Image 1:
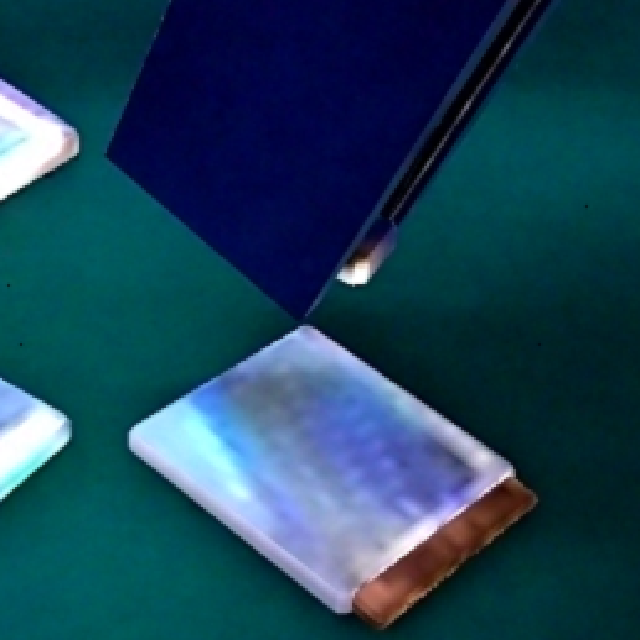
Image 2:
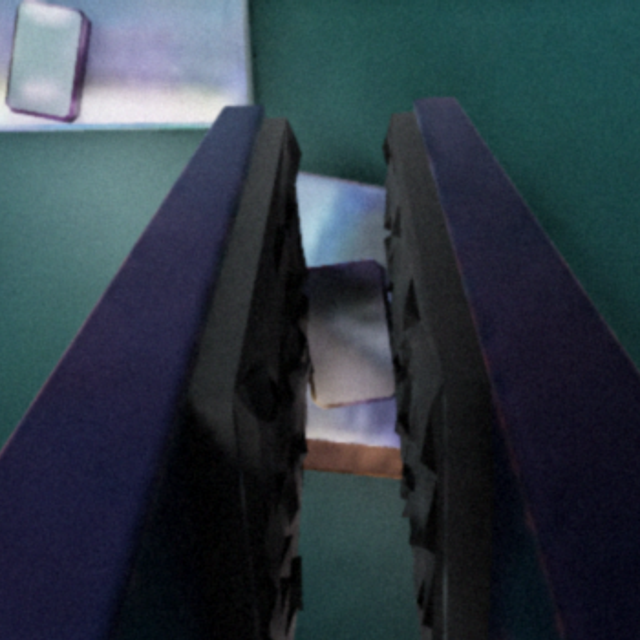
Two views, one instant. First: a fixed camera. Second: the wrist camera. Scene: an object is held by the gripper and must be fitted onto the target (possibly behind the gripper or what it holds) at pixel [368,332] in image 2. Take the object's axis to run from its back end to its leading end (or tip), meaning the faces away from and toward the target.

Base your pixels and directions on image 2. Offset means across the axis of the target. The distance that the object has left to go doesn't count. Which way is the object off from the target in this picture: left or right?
left

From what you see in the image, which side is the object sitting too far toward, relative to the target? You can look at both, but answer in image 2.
The left

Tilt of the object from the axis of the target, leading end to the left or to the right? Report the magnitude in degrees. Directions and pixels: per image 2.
0.5 degrees left

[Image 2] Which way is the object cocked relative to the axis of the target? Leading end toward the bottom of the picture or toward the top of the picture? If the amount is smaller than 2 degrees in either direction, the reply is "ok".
ok

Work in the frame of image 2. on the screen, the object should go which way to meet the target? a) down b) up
a
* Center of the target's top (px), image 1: (334,453)
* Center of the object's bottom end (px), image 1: (322,240)
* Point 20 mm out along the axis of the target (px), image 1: (348,327)
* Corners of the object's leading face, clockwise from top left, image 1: (284,194), (399,241), (361,288), (244,239)
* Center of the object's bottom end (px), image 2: (348,332)
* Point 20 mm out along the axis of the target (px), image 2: (369,349)
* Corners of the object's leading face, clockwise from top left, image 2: (294,268), (382,256), (400,394), (314,406)
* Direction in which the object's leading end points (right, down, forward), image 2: [-0.01, -0.14, 0.99]
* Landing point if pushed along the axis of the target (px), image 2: (351,308)
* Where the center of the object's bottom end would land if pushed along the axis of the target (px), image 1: (301,452)
